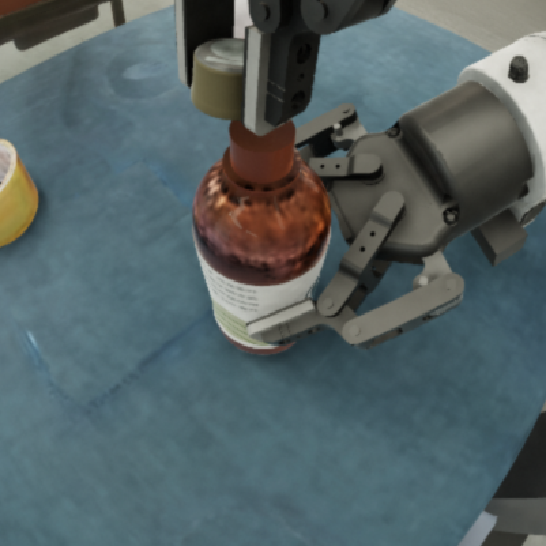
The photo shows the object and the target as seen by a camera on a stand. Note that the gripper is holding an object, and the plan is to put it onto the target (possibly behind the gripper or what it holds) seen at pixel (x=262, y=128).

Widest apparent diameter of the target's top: 67 px
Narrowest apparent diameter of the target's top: 44 px
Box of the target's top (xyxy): [229, 107, 295, 152]
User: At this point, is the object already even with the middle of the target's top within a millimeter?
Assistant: No
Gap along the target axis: 10.2 mm
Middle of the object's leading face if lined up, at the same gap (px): (262,107)
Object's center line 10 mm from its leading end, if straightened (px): (232,74)
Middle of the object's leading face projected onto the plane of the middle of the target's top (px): (233,118)
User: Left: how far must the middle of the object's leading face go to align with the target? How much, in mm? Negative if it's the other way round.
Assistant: -10.9
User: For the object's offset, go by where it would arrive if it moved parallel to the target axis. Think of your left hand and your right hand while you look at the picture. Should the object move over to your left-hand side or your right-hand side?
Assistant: It should move over to the right-hand side.
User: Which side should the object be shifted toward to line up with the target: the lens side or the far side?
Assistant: the lens side
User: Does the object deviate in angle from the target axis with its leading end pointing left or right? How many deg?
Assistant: 4.9 deg left
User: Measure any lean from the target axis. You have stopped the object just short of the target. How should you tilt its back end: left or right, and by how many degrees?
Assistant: Left, 4.9°
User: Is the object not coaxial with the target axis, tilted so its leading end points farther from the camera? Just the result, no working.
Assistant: No
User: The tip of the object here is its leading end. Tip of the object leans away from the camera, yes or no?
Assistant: No
